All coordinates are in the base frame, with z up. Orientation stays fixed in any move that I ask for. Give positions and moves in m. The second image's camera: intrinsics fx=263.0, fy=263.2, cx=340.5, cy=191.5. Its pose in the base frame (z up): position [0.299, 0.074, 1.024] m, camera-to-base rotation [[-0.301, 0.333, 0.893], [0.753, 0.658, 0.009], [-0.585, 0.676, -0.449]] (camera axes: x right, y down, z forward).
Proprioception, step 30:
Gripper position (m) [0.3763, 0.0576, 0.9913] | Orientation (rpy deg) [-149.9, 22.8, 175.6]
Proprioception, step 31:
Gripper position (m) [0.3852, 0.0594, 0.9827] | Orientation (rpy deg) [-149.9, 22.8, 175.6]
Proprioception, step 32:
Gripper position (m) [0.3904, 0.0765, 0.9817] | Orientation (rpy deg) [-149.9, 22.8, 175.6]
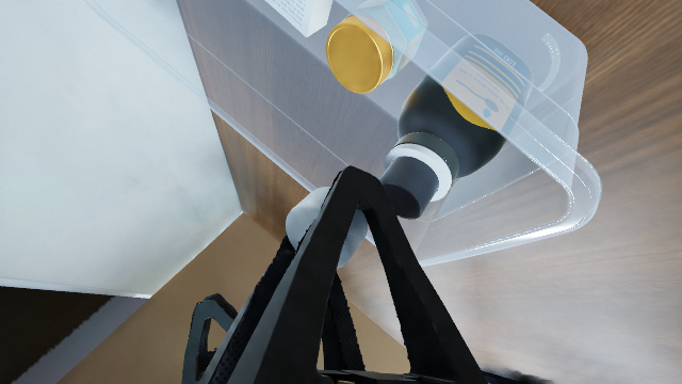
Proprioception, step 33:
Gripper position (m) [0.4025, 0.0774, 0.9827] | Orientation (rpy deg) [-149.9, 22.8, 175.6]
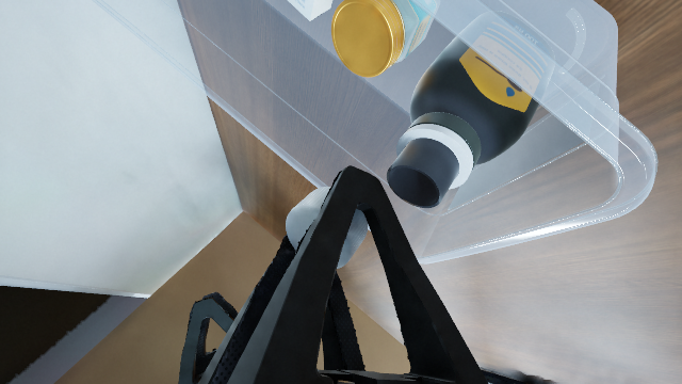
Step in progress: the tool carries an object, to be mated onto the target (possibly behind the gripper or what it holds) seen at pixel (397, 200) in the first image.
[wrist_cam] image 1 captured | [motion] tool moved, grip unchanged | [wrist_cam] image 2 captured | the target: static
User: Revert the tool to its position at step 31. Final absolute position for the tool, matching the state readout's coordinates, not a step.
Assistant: [0.3852, 0.0594, 0.9827]
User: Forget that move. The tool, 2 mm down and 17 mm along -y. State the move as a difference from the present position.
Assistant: [0.0000, -0.0170, -0.0020]
